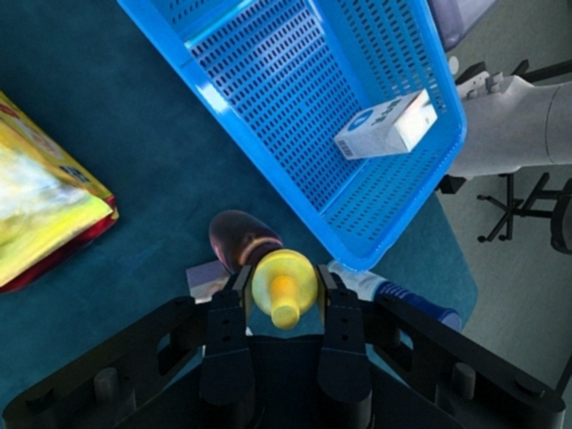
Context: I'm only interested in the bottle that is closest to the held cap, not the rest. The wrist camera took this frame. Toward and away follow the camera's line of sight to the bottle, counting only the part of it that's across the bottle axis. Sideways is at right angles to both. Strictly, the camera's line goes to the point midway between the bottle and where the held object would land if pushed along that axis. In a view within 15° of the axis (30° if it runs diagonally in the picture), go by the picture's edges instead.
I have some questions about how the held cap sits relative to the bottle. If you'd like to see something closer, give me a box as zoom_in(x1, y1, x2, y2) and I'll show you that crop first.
zoom_in(200, 150, 380, 330)
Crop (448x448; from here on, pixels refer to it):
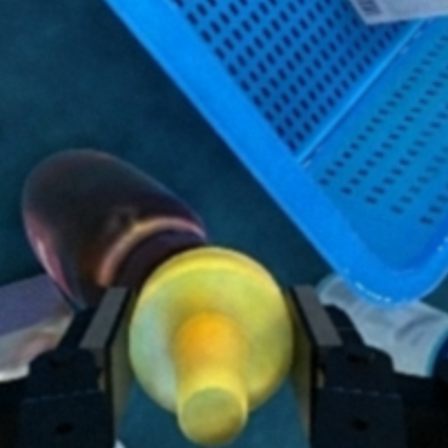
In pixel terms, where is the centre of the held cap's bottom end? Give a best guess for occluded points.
(210, 320)
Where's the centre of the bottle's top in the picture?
(185, 298)
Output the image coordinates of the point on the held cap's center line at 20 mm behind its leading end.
(211, 356)
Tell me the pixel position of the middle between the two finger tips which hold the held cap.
(210, 331)
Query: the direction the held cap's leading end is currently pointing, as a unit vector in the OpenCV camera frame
[-0.01, -0.14, 0.99]
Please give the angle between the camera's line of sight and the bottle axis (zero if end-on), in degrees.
31.2°
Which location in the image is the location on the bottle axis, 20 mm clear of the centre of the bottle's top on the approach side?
(215, 323)
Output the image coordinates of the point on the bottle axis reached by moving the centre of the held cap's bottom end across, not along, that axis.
(211, 320)
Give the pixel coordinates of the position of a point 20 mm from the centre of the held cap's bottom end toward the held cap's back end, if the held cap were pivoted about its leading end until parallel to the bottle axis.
(248, 352)
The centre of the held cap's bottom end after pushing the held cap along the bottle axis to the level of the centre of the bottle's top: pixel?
(184, 298)
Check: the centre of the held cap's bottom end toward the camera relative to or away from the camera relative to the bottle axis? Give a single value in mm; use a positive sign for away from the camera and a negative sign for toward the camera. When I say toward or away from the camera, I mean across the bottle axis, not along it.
0
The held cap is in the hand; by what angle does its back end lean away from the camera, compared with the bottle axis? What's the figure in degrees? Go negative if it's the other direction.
-18.7
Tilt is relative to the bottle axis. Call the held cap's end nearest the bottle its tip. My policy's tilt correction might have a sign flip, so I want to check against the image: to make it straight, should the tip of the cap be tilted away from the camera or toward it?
The tip should be tilted toward the camera.
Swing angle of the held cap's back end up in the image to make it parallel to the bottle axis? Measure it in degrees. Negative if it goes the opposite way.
+17.7
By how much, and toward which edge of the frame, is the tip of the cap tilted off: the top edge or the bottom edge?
17.7° toward the top edge
